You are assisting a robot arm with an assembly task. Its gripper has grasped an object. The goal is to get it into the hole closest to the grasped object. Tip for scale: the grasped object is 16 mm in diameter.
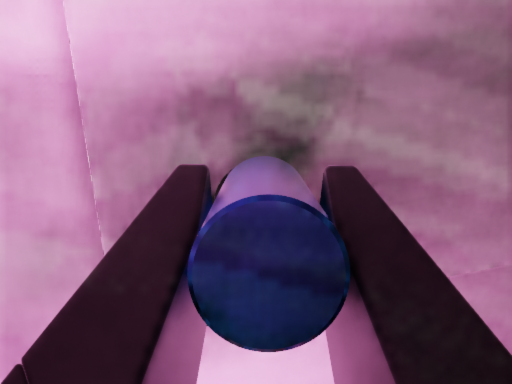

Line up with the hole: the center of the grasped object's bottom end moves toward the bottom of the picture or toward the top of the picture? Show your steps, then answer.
Leading end at [263, 198], hole at [256, 203]
Gap along the axis ≈ 6.8 mm
Pushed straight in, it lands at [254, 191]
Its miss has a component of 12.4 px toward the top of the picture
Scale that way ≈ 4.89 px/mm
Offset = 12.4 / 4.89 = 2.5 mm
Final answer: Down

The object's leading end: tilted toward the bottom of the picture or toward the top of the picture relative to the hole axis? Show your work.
Leading end at [263, 198]
30 mm back along its center line: [266, 233]
If it were straight, that would be at [324, 245]
The difference has a component of 15.0 px toward the top of the picture
At about 7.15 px/mm, that's 15.0 / 7.15 = 2.1 mm
Its tail end leans asin(2.1 / 30) = 4° that way, so its leading end points toward the bottom of the picture
Final answer: Down

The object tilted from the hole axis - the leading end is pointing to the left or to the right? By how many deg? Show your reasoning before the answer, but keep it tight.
Leading end at [263, 198]
30 mm back along its center line: [266, 233]
If it were straight, that would be at [324, 245]
The difference has a component of 56.3 px to the left
At about 7.08 px/mm, that's 56.3 / 7.08 = 8.0 mm
Its tail end leans asin(8.0 / 30) = 15° that way, so its leading end points to the right
Final answer: 15 degrees right
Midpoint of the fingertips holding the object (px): [259, 192]
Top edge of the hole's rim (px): [256, 160]
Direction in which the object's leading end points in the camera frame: [0.00, -0.14, 0.99]
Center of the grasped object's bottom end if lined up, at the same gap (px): [265, 211]
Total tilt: 16 degrees
